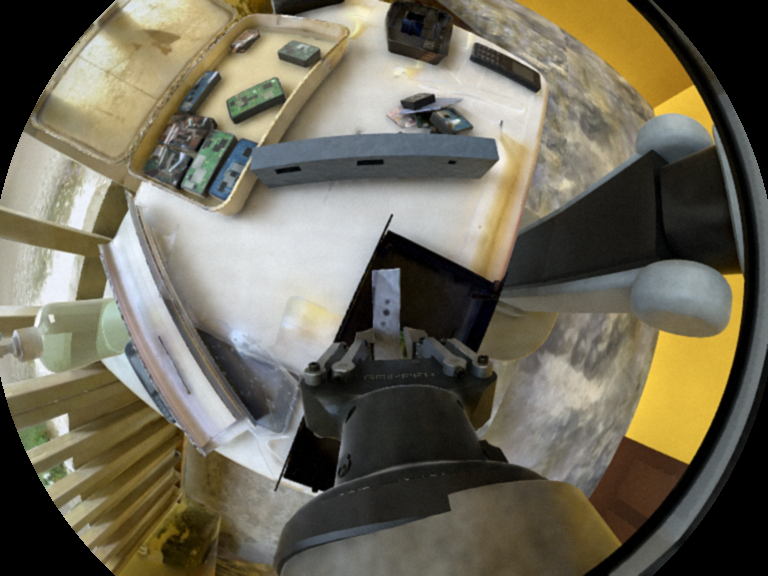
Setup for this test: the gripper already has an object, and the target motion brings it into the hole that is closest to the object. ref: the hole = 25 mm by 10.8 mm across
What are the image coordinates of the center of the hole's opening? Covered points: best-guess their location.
(370, 162)
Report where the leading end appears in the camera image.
(386, 269)
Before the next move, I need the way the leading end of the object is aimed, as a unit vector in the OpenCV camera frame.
[-0.04, -0.99, -0.09]
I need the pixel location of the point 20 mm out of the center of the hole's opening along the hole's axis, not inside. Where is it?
(371, 181)
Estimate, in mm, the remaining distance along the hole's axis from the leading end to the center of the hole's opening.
100.1 mm
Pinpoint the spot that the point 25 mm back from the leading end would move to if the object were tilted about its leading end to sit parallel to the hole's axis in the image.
(387, 299)
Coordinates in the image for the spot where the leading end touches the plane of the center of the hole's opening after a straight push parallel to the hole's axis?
(379, 158)
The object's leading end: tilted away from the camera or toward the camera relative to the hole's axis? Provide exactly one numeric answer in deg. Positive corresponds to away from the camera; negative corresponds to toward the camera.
-5.8
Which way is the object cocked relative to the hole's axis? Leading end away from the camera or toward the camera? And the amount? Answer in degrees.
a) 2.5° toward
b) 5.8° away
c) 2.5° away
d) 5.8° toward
d
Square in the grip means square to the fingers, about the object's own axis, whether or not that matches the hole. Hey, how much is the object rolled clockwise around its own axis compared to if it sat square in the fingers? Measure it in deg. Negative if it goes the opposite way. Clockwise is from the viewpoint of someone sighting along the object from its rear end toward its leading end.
+0.6
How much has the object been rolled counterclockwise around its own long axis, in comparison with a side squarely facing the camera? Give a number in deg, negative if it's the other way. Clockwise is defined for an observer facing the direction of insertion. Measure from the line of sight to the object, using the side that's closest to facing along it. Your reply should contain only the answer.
-2.8
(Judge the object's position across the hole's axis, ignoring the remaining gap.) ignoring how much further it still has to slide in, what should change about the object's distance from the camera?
make it farther
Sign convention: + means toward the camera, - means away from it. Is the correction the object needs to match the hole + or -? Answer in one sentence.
The correction is -.
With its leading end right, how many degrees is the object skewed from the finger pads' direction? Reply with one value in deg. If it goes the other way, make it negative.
-1.1
